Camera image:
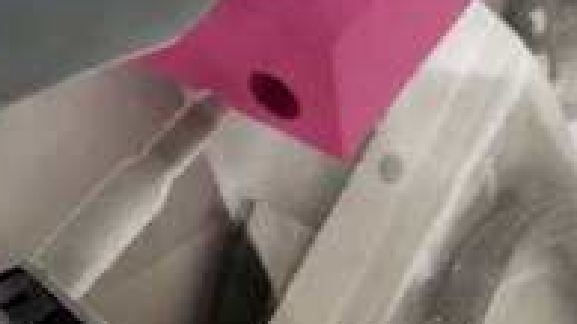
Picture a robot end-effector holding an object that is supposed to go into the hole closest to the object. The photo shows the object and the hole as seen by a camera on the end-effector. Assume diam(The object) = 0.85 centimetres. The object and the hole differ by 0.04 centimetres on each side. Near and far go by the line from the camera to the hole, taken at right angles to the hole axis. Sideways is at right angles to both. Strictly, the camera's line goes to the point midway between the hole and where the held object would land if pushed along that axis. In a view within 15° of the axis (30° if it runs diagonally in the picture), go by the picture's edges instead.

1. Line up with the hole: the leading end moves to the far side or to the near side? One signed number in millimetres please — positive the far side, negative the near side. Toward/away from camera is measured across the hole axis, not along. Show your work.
Leading end at [216, 103], hole at [274, 96]
Gap along the axis ≈ 2.6 mm
Pushed straight in, it lands at [226, 91]
Its miss has a component of 27.9 px to the far side
Scale that way ≈ 3.16 px/mm
Offset = 27.9 / 3.16 = 8.8 mm
Answer: -8.8

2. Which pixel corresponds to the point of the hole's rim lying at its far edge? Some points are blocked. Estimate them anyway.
[263, 107]

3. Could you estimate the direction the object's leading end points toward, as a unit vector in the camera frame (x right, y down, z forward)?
[0.58, -0.64, 0.50]

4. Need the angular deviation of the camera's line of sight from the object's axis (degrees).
62 degrees

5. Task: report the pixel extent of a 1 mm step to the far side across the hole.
3.3

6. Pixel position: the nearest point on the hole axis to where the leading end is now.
[264, 108]
